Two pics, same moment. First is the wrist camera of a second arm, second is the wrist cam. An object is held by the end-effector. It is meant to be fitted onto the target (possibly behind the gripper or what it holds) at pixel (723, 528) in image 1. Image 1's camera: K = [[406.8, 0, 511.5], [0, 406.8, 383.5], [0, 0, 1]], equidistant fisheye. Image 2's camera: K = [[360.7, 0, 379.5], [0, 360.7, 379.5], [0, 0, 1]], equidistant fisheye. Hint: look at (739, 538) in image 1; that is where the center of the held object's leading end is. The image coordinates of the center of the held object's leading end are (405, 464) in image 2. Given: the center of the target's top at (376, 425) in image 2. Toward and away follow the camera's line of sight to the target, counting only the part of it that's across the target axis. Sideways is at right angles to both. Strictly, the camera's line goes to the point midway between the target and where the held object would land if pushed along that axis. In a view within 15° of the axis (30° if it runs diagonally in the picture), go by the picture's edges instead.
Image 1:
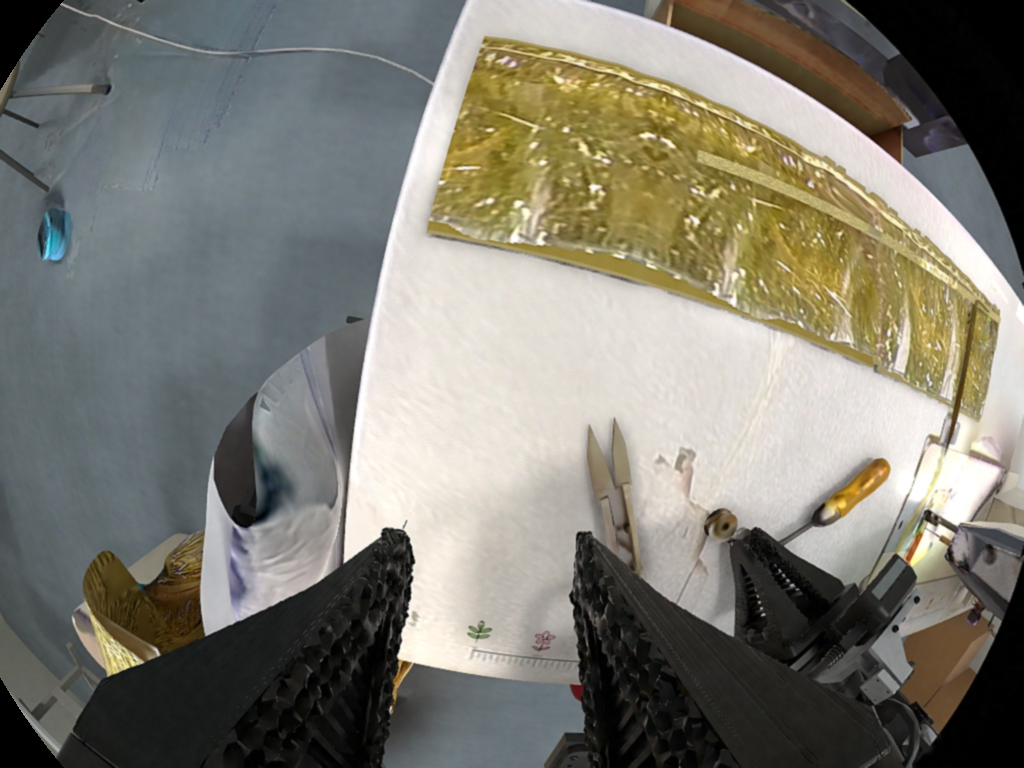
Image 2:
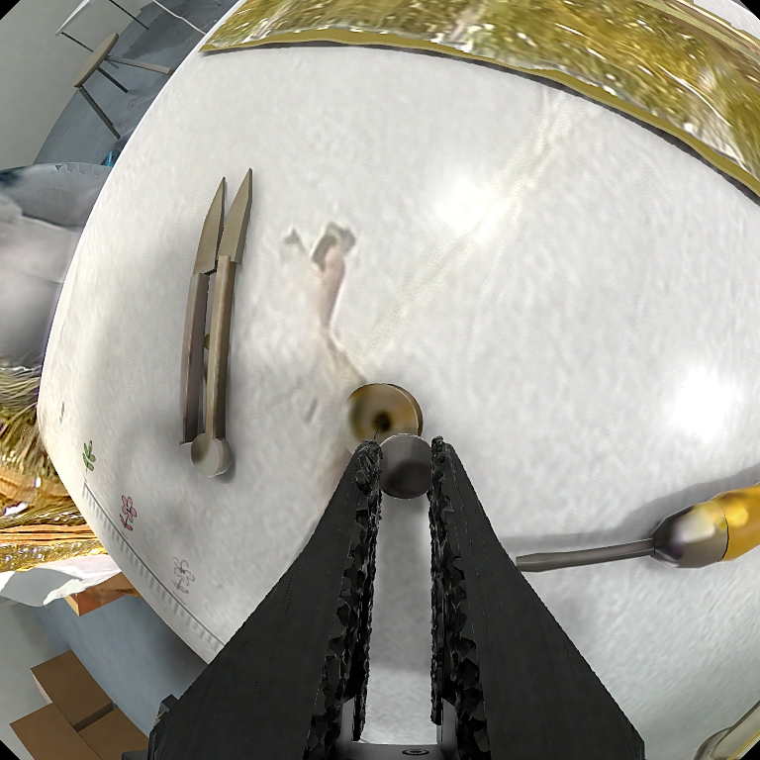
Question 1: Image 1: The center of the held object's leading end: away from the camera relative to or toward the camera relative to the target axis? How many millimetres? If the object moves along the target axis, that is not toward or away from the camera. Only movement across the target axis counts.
away, 13.3 mm

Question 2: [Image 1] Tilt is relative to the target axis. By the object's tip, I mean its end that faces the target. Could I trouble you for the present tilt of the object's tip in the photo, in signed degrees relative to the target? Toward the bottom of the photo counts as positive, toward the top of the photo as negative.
+12.5°

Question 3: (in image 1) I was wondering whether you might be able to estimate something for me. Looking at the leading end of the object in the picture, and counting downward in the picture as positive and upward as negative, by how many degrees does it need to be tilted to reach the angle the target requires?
-12.5°

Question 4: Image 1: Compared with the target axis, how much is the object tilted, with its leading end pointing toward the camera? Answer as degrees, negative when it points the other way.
5.6
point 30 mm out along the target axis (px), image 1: (744, 550)
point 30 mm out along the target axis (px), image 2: (331, 440)
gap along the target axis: 5.5 mm
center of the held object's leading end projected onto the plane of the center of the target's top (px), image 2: (409, 460)
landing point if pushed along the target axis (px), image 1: (735, 534)
